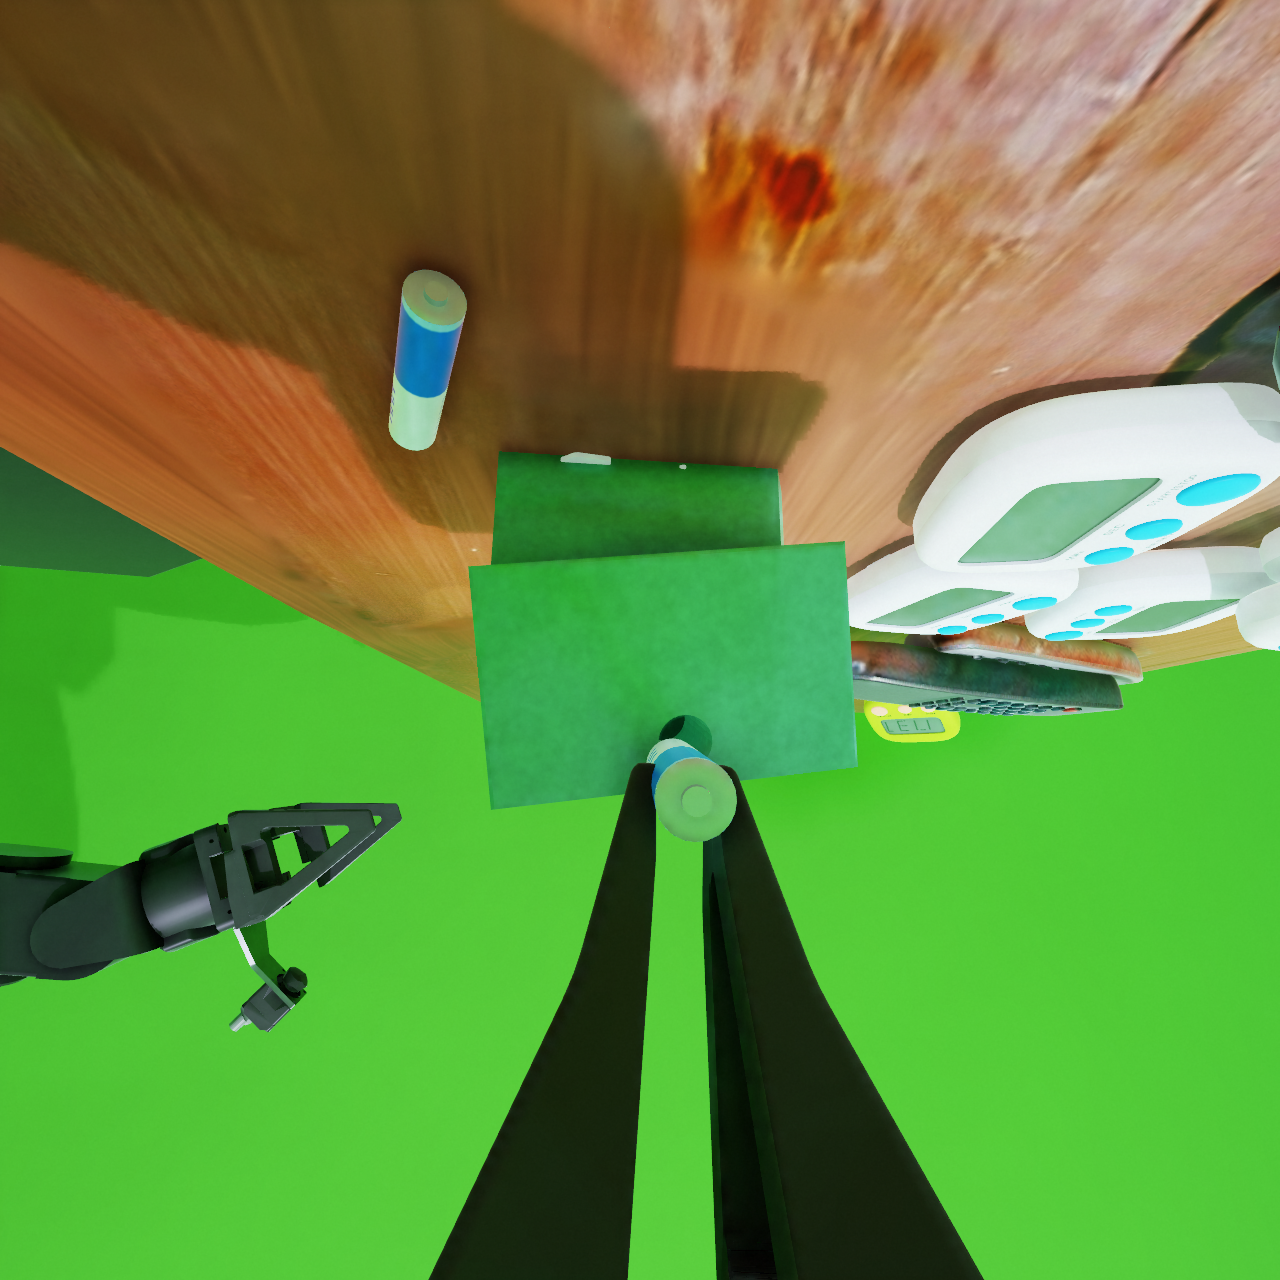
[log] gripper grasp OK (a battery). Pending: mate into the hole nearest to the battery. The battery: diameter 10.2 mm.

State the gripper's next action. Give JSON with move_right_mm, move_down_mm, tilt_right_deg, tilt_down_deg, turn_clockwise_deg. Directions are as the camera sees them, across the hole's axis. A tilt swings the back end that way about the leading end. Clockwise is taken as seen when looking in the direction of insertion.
{"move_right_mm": 3.0, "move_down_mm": -4.0, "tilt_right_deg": 7, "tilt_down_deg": 9, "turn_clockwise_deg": 0}
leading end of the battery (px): (672, 764)
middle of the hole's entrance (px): (685, 742)
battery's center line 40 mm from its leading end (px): (692, 795)
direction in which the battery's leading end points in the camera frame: [-0.01, 0.10, 0.99]
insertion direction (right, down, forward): [-0.13, -0.05, 0.99]
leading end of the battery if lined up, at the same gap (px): (687, 744)
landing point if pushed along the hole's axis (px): (670, 762)
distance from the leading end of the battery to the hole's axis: 5 mm
